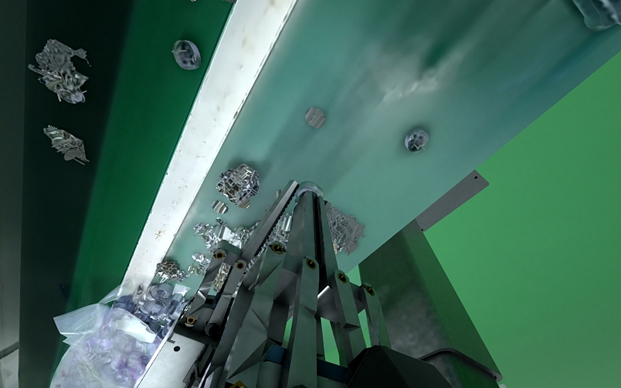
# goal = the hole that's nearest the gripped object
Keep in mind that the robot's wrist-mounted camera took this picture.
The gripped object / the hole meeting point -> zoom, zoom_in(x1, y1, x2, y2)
zoom_in(270, 140, 370, 240)
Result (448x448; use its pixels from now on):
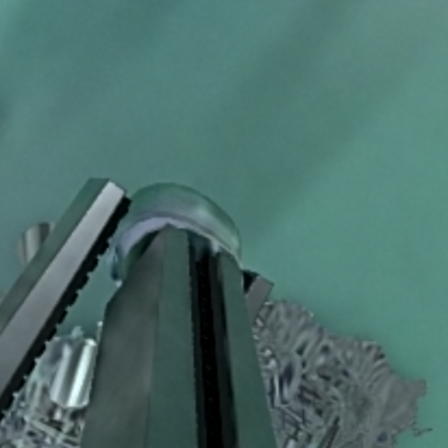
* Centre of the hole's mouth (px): [173, 268]
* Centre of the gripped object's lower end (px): [183, 273]
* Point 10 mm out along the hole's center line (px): [169, 297]
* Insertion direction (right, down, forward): [0.05, -0.52, 0.86]
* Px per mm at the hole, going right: 5.1
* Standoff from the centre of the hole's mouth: 2 mm
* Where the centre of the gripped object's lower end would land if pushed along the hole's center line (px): [183, 269]

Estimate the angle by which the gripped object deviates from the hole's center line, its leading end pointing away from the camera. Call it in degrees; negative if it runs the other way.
+2

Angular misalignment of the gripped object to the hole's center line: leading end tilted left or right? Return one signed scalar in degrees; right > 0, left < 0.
-4

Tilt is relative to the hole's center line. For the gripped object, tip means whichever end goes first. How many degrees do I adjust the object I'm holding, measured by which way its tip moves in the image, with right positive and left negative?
4°
